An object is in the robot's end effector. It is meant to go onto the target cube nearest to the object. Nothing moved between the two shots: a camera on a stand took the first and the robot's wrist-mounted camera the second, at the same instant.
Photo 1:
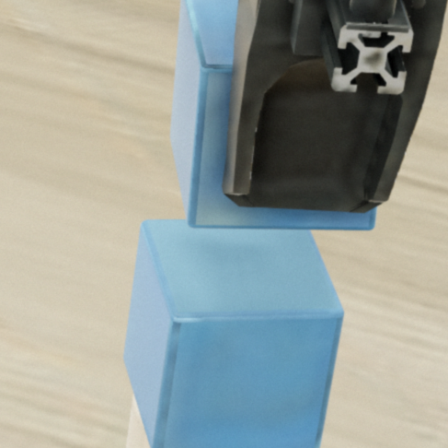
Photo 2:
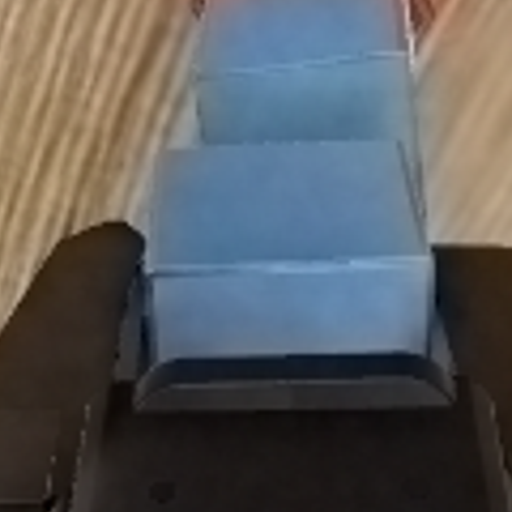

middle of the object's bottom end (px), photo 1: (269, 183)
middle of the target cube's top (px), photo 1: (241, 263)
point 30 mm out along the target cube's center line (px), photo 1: (265, 110)
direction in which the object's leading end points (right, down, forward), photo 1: [-0.08, 0.86, 0.50]
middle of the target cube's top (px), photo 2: (313, 164)
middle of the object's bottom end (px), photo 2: (283, 251)
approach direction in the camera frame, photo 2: [0.01, -0.52, 0.86]
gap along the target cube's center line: 18.5 mm
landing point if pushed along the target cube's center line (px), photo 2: (286, 177)
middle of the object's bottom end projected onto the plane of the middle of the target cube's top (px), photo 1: (255, 277)
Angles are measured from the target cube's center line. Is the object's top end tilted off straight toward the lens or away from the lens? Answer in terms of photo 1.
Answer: Away from the lens, 3 degrees.
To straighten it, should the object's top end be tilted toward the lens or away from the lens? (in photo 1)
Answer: Toward the lens, 3 degrees.
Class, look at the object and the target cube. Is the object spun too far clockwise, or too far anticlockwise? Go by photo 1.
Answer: clockwise
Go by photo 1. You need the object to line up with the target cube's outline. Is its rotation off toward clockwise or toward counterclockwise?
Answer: It's off toward clockwise.
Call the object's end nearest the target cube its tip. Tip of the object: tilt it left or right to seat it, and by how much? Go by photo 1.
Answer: Left by 3°
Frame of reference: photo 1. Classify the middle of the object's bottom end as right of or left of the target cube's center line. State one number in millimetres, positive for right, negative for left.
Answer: 2.6
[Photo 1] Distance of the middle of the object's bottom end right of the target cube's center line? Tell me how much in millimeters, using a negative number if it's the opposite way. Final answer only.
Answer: 2.6
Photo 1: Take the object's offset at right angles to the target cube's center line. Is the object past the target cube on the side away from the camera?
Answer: No
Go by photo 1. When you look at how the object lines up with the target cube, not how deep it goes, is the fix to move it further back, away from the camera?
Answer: Yes
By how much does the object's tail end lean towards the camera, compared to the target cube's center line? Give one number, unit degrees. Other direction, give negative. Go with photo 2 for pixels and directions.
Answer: 2
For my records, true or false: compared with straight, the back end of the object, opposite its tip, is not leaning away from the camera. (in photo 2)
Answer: True
